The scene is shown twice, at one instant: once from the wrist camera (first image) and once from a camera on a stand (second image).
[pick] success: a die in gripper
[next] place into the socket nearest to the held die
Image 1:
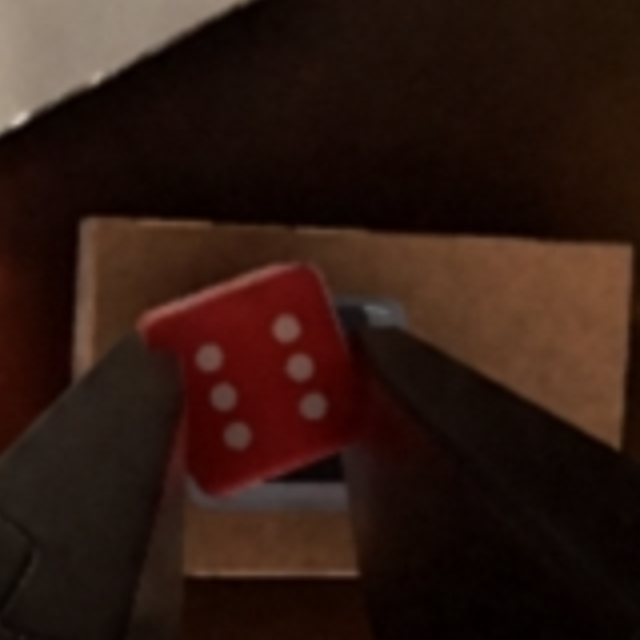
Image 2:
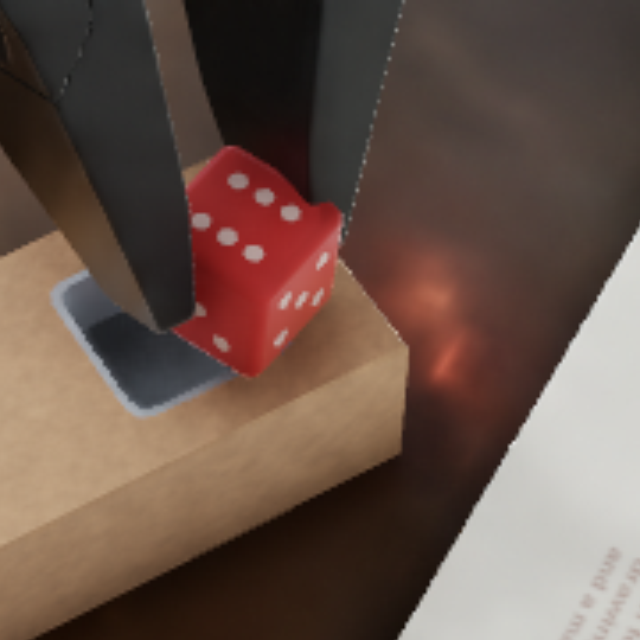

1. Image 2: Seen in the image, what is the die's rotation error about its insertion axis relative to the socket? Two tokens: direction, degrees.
anticlockwise 23.1
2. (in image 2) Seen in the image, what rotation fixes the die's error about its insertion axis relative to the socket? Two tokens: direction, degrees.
clockwise 23.1
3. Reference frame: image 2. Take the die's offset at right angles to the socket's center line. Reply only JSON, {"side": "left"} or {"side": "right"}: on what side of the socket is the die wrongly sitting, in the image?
{"side": "right"}
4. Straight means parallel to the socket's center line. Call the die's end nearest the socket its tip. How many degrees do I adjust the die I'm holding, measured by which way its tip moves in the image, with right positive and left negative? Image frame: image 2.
3.0°
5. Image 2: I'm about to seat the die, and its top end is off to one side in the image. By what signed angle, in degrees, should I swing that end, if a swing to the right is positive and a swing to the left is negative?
-3.0°
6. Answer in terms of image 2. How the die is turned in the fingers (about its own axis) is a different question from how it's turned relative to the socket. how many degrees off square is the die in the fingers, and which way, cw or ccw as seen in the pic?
19.5° ccw
